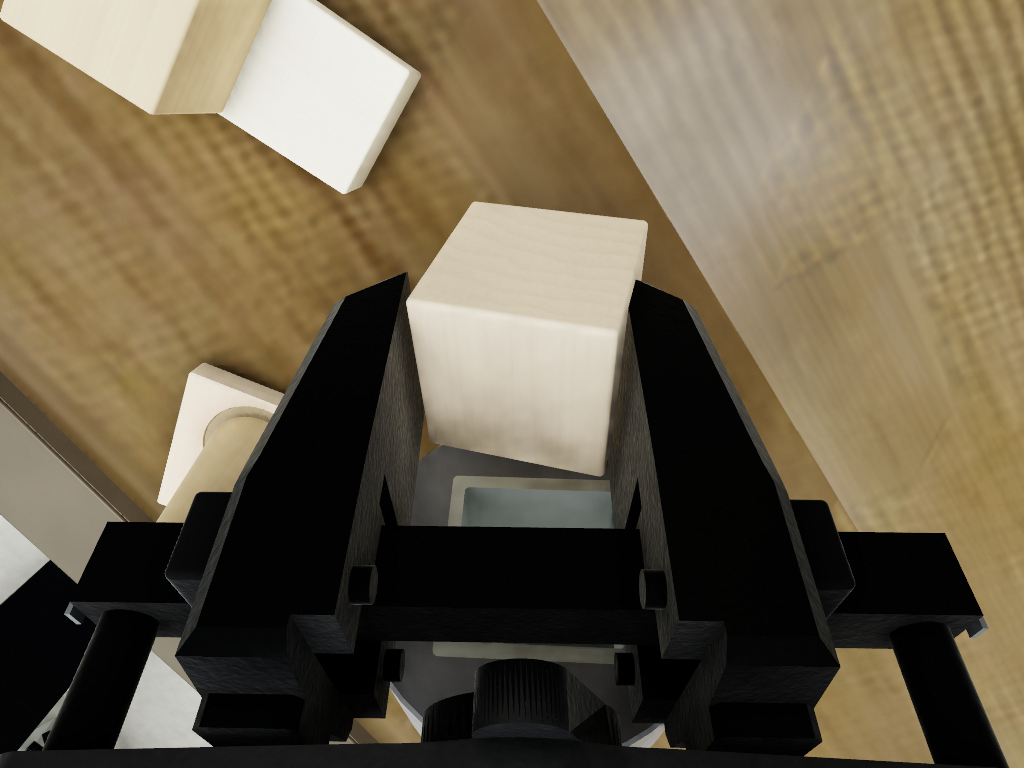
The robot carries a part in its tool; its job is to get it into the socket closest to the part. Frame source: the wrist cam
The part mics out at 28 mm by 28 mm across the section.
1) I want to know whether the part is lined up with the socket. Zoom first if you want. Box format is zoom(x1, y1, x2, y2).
zoom(250, 170, 810, 730)
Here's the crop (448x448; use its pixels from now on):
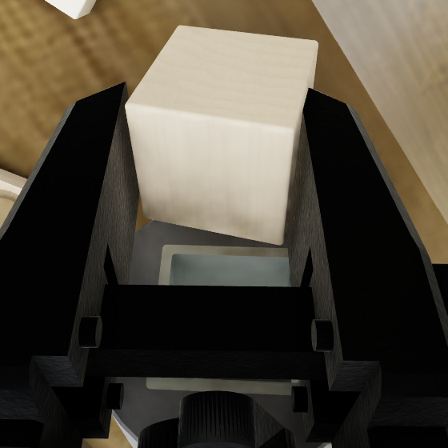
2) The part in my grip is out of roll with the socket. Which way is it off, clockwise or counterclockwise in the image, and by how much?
Clockwise, by 13°.
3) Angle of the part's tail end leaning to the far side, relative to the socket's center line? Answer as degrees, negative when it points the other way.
+8
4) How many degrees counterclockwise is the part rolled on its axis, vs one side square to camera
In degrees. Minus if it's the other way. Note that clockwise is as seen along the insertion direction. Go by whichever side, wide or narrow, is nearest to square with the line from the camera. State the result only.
-15
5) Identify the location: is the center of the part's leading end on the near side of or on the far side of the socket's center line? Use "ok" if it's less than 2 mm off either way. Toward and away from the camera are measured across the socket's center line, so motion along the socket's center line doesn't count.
far side
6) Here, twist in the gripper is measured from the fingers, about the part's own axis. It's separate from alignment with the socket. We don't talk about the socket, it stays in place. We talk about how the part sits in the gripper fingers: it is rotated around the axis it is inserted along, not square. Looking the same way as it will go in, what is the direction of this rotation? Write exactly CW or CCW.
CW
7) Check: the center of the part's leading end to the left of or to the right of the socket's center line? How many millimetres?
left, 0.7 mm
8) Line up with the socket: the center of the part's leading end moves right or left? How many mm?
right, 0.7 mm
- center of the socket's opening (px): (230,313)
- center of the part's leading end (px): (229,183)
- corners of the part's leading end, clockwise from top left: (186,132), (305,151), (282,247), (142,219)
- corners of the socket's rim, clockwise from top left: (172,253), (293,257), (300,383), (158,376)
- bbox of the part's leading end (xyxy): [142, 132, 305, 247]
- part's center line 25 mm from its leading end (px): (228,83)
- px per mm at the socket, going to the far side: 4.2
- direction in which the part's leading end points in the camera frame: [0.03, 0.73, 0.68]
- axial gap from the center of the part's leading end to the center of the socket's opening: 25.2 mm
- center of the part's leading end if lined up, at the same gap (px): (231,257)
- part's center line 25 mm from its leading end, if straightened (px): (229,96)
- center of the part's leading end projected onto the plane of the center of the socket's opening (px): (228,245)
